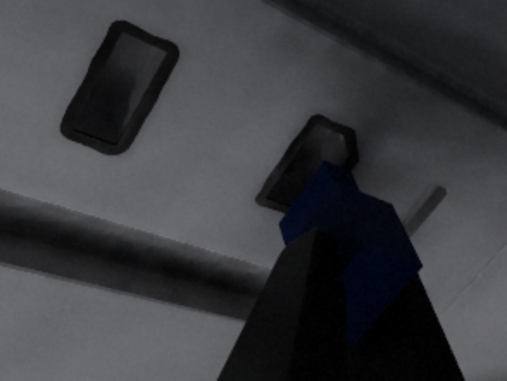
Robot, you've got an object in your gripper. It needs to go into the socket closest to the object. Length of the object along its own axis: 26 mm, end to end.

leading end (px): (318, 199)
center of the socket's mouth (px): (312, 171)
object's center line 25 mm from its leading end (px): (355, 293)
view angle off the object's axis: 42°
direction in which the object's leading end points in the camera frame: [-0.31, -0.65, 0.70]
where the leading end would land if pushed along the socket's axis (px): (314, 187)
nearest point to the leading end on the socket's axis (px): (316, 183)

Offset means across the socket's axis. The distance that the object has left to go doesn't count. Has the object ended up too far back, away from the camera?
Yes

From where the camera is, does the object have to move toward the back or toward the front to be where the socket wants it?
front

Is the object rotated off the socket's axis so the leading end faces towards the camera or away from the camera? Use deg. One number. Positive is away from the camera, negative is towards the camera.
-1
